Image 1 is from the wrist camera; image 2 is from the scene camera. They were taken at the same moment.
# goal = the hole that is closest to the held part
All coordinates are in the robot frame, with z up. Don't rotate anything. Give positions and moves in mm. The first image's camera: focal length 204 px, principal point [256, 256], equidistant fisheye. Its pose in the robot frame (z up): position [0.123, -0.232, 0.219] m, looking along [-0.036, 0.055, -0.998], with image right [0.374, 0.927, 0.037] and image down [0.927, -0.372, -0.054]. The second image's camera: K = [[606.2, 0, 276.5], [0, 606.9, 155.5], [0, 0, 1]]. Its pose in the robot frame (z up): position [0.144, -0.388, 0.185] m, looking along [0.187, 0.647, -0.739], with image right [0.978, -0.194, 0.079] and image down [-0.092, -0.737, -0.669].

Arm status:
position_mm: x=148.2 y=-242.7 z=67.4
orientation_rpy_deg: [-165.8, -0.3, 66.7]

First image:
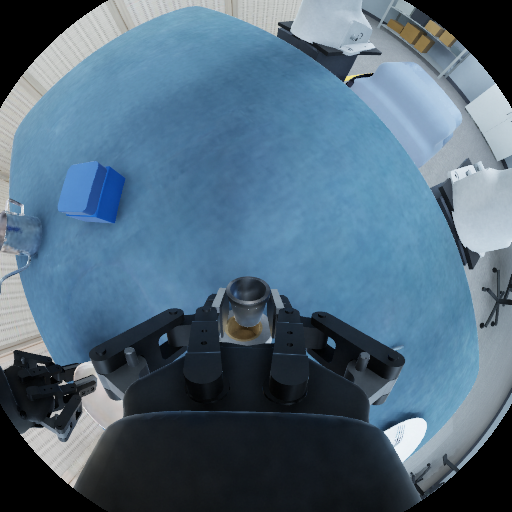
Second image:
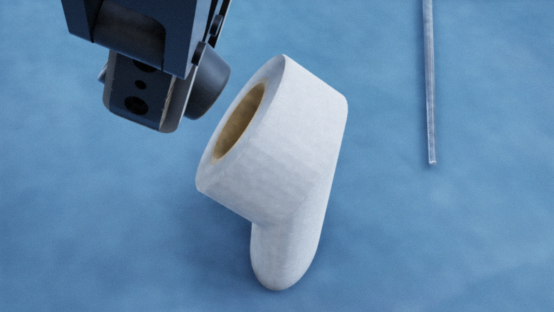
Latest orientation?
[-165.8, -0.3, 66.7]
